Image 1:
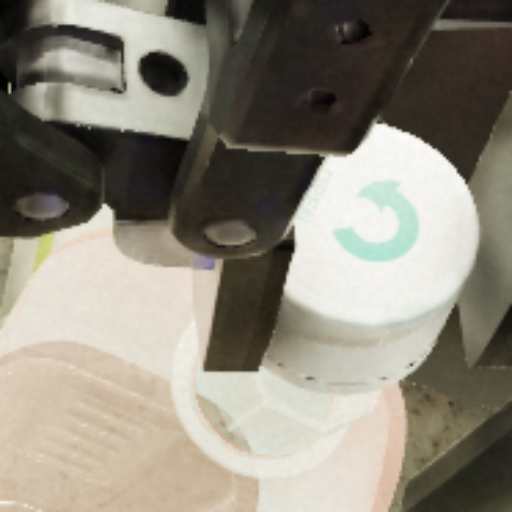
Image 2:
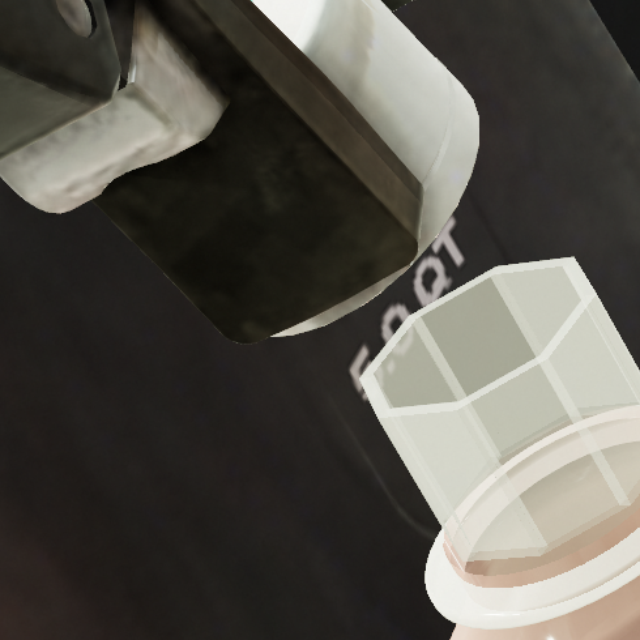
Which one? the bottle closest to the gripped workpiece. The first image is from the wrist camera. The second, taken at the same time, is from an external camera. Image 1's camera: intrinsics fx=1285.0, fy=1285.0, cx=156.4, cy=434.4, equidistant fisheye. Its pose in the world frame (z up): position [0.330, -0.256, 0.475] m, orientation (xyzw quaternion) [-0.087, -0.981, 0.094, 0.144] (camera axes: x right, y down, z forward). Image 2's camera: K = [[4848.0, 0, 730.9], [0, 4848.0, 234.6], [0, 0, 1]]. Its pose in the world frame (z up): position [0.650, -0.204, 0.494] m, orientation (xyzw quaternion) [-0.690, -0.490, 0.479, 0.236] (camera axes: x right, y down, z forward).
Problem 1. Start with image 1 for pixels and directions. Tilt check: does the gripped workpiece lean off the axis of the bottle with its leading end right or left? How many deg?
right, 14 deg
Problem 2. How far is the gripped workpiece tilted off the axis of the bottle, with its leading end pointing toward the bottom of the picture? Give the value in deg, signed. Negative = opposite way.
6
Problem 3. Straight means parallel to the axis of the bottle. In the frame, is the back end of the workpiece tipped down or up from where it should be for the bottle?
up
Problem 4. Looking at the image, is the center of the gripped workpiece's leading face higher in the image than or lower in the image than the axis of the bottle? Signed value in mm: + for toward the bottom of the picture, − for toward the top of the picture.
-2.3
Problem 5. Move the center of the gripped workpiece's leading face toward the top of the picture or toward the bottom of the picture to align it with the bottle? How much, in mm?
down, 2.3 mm
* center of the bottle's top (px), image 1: (318, 352)
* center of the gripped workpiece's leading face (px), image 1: (335, 294)
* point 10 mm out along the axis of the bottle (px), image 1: (344, 334)
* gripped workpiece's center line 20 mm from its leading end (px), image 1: (359, 227)
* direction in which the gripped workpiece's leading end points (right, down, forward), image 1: [-0.02, 0.32, 0.95]
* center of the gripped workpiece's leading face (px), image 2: (345, 204)
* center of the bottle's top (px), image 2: (477, 335)
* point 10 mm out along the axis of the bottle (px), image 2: (429, 251)
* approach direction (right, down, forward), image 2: [0.43, 0.79, 0.43]
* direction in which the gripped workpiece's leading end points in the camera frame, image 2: [0.54, 0.61, 0.58]
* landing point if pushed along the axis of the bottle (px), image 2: (446, 376)
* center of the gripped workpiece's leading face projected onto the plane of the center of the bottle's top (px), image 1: (283, 335)
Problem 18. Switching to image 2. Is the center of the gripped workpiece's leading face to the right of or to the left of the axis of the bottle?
left
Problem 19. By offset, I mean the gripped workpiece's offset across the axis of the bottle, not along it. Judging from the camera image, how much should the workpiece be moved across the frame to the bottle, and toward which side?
4.5 mm toward the right
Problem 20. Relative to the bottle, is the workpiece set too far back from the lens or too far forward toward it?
Too far forward toward the lens, 4.2 mm.
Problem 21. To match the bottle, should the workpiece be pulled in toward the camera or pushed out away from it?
Pushed out
